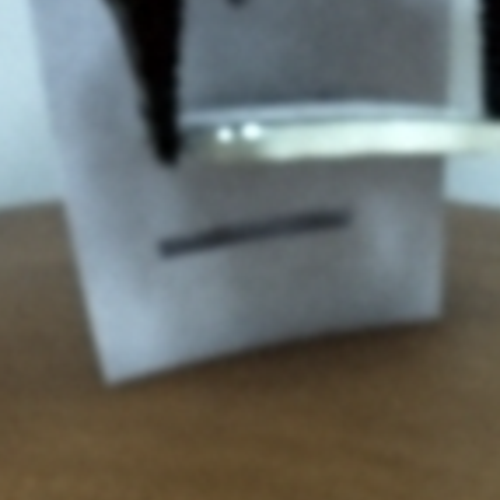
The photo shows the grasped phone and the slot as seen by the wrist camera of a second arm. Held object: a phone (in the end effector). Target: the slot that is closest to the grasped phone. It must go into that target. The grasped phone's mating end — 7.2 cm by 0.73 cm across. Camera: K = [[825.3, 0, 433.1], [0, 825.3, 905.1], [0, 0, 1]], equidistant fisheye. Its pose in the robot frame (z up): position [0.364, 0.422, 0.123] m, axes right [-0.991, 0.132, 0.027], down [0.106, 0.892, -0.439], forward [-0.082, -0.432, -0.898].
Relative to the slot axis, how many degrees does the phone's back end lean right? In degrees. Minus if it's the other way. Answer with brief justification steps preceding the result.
Leading end at [243, 115]
50 mm back along its center line: [274, 118]
If it were straight, that would be at [272, 133]
The difference has a component of 3.6 px right
At about 3.37 px/mm, that's 3.6 / 3.37 = 1.1 mm
Its back end leans asin(1.1 / 50) = 1° that way, so its leading end points left
Answer: 1

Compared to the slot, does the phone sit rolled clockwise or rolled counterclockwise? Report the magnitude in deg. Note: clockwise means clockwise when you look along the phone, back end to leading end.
clockwise, 3 degrees

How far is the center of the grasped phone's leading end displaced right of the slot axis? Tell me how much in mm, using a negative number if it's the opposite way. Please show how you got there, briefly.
Leading end at [243, 115], slot at [247, 115]
Gap along the axis ≈ 0.6 mm
Pushed straight in, it lands at [242, 115]
Its miss has a component of 4.5 px left
Scale that way ≈ 2.9 px/mm
Offset = 4.5 / 2.9 = 1.6 mm
Answer: -1.6

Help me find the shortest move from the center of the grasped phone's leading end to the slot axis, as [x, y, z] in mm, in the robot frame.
[-1.5, -0.4, -0.3]

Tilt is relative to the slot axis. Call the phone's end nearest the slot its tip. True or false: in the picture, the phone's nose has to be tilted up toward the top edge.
True

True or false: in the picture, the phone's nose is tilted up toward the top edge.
False

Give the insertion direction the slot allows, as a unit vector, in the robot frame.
[0.22, -0.97, 0.00]

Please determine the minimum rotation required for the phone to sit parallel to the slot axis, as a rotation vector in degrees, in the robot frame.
[-6, -1, -1]

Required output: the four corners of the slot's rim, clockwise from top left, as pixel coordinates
[139, 123], [350, 93], [350, 114], [142, 146]

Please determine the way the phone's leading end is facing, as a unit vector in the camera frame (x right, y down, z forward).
[-0.37, -0.79, 0.49]
